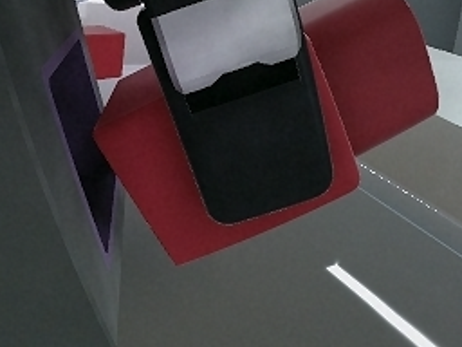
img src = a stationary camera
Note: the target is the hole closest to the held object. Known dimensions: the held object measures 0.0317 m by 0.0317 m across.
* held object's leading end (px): (144, 166)
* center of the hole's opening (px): (90, 136)
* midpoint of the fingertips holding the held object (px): (254, 156)
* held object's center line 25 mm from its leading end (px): (255, 115)
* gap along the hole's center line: 0.0083 m
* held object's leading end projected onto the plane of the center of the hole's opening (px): (106, 174)
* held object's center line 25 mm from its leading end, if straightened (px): (262, 139)
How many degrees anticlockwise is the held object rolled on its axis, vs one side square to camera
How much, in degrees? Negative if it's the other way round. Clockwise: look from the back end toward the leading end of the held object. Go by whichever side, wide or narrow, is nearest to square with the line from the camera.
23
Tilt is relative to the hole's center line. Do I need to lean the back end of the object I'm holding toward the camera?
No.
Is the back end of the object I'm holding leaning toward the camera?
Yes.
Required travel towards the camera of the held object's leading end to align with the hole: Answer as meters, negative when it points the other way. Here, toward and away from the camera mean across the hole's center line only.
0.0074
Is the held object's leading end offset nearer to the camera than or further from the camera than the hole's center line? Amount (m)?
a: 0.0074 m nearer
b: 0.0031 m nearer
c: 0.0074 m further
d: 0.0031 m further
c
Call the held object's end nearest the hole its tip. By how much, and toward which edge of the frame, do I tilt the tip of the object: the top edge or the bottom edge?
12° toward the top edge
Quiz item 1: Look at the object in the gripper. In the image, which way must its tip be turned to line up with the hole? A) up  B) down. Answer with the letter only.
A
